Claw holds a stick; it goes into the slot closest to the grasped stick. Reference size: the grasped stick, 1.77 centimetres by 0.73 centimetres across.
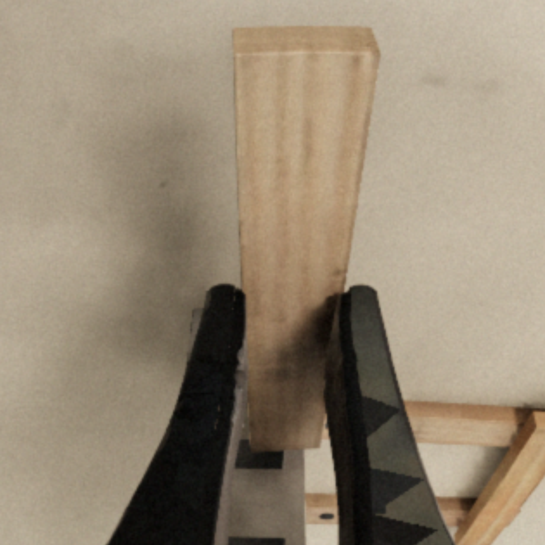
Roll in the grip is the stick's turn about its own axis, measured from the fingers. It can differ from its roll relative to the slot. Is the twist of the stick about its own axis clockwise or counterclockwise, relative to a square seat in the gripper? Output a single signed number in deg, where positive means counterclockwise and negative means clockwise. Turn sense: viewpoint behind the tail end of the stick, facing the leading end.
6

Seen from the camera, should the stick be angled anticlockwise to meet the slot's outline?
No

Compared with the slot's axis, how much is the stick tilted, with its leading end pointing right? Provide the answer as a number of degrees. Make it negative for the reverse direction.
2

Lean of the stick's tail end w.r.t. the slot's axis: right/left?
left

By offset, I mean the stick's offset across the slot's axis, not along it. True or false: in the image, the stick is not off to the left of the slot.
True

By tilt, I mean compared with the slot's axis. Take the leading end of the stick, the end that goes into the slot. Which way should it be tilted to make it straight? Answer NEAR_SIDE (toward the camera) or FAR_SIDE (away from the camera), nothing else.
NEAR_SIDE

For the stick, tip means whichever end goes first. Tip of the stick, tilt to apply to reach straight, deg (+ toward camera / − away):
6°

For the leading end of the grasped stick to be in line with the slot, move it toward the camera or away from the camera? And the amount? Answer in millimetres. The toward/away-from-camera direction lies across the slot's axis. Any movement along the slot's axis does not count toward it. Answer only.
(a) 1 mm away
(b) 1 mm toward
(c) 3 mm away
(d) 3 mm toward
d

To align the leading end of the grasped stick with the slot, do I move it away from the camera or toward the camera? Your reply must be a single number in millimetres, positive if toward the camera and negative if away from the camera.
3

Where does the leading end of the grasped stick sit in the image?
[284, 438]

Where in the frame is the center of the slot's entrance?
[247, 453]

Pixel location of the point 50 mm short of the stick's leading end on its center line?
[290, 319]

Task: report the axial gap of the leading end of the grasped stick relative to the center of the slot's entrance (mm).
3 mm

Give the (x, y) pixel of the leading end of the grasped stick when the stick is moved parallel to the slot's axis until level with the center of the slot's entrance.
[283, 445]

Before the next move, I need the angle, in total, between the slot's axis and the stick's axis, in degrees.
6 degrees

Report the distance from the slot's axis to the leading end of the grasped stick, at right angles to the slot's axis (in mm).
10 mm
